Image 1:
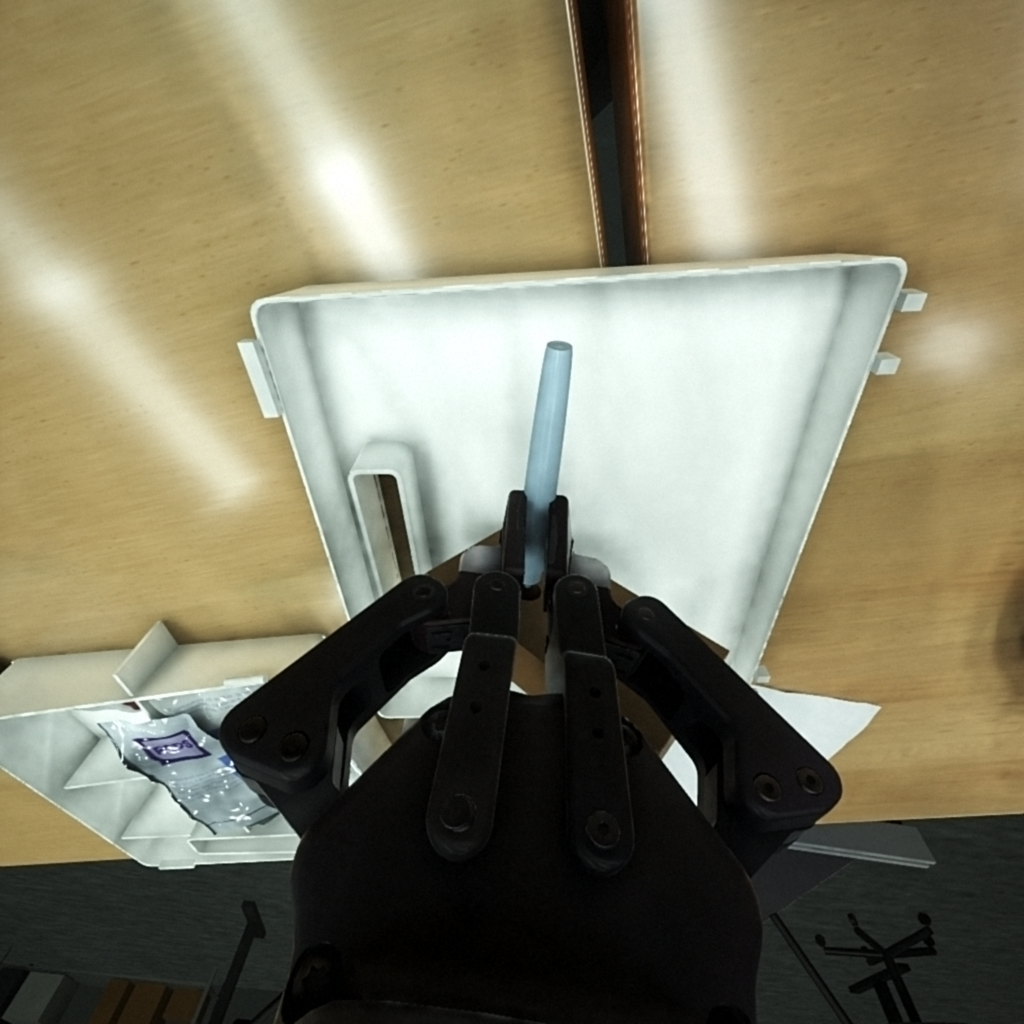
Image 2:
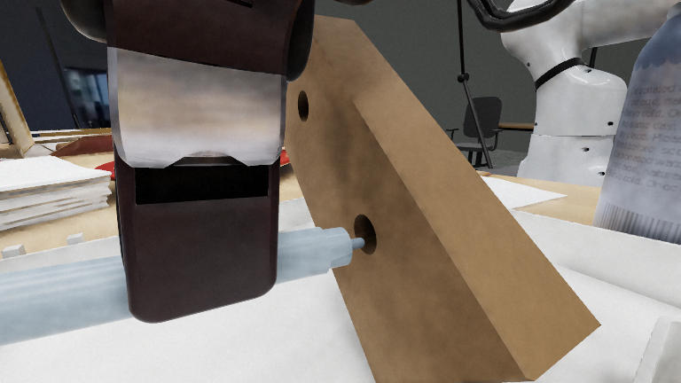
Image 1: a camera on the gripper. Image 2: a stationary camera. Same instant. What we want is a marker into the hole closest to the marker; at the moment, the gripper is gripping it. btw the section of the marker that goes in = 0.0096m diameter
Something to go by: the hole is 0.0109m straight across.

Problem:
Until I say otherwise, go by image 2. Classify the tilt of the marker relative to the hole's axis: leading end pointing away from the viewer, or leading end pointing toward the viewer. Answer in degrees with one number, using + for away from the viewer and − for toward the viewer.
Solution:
4

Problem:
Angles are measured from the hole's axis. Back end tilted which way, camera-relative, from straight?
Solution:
Toward the camera.

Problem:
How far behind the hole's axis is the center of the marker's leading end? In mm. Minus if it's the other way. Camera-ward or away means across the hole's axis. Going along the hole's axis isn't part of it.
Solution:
1.0

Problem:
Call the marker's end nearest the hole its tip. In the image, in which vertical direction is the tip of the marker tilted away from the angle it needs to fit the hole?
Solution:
Down

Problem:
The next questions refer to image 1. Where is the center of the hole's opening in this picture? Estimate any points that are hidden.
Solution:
(527, 590)

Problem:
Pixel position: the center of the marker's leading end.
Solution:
(527, 586)

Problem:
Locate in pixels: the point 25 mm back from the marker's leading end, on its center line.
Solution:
(533, 542)

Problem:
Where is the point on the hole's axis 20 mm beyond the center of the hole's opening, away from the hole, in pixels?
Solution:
(533, 552)

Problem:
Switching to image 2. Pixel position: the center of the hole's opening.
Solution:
(364, 234)

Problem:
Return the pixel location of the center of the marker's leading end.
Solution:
(364, 242)

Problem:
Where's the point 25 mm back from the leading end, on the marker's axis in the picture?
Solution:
(270, 259)

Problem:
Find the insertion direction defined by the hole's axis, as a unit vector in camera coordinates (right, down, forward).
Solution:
[0.88, -0.16, 0.44]

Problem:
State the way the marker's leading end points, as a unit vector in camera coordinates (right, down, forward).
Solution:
[0.87, -0.06, 0.48]

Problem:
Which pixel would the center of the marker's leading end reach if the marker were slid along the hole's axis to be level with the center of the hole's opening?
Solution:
(364, 241)

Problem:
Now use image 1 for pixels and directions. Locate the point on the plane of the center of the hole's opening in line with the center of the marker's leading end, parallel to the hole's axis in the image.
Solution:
(527, 587)

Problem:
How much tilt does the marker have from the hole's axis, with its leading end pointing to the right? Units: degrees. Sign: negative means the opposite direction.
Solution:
0

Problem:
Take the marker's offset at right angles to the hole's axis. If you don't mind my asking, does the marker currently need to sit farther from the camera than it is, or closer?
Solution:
closer

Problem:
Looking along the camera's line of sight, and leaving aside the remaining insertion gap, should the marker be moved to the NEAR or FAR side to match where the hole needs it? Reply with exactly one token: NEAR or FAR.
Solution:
NEAR
